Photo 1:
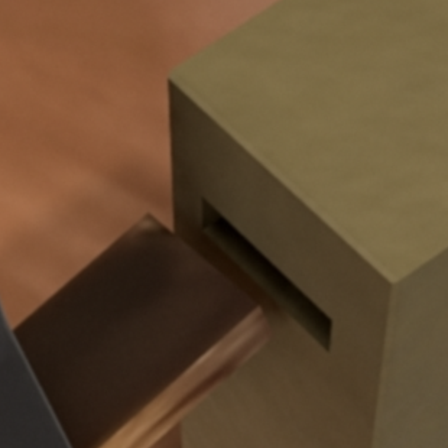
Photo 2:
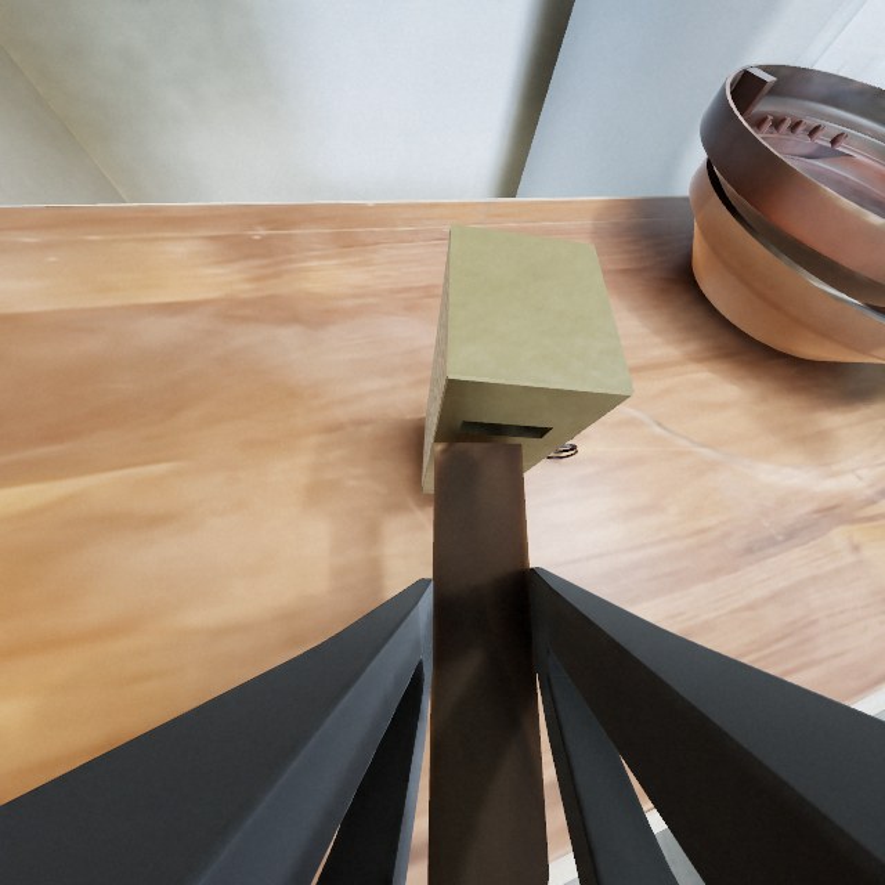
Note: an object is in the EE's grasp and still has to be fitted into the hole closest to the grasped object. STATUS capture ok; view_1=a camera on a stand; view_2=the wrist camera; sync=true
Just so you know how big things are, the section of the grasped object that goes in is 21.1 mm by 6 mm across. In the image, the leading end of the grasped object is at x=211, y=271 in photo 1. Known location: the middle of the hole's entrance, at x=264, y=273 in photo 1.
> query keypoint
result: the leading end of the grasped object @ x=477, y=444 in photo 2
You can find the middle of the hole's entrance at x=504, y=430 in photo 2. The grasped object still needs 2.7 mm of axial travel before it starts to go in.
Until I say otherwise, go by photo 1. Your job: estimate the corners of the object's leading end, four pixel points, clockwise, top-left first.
x=148, y=212, x=263, y=302, x=278, y=332, x=164, y=242

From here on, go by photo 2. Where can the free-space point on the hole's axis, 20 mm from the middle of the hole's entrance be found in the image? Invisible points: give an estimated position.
x=509, y=514

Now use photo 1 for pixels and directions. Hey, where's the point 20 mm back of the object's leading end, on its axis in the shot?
x=80, y=386

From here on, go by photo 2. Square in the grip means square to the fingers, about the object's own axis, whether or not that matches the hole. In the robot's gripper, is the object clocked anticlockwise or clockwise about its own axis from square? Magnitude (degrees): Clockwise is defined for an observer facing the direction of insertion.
Clockwise, 0.6 deg

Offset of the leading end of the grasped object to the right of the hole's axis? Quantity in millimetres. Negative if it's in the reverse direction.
-6.7

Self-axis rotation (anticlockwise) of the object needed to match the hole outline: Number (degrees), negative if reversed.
-12.3

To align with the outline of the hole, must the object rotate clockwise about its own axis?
Yes

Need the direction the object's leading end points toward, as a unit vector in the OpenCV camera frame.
[0.01, -0.98, 0.20]

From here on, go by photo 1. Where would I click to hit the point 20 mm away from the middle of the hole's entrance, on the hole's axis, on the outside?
x=120, y=370

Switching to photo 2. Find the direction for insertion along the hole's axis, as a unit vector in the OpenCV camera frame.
[0.03, -0.92, 0.38]

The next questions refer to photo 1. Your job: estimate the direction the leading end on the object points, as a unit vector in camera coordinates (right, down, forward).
[0.76, -0.65, 0.04]

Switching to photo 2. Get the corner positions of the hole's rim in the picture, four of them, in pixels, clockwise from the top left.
x=462, y=420, x=553, y=427, x=541, y=438, x=457, y=432

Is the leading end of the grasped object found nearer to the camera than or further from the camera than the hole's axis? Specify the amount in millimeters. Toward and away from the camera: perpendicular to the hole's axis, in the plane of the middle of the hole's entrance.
Further, 1.8 mm

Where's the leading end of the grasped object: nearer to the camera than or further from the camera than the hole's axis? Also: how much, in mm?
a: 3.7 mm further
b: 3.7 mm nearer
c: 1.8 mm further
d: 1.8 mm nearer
c

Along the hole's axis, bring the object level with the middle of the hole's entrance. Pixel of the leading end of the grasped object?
x=477, y=434

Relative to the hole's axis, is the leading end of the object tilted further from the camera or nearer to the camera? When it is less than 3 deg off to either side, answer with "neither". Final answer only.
Nearer

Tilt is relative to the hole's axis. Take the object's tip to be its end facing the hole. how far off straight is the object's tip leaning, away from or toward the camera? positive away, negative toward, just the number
-10.9°

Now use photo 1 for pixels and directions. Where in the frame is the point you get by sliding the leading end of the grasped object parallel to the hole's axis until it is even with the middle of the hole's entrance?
x=230, y=258

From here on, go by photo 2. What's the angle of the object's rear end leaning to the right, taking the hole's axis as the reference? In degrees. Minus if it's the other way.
-0.7

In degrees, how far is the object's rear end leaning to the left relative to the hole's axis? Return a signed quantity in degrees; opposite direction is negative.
0.7
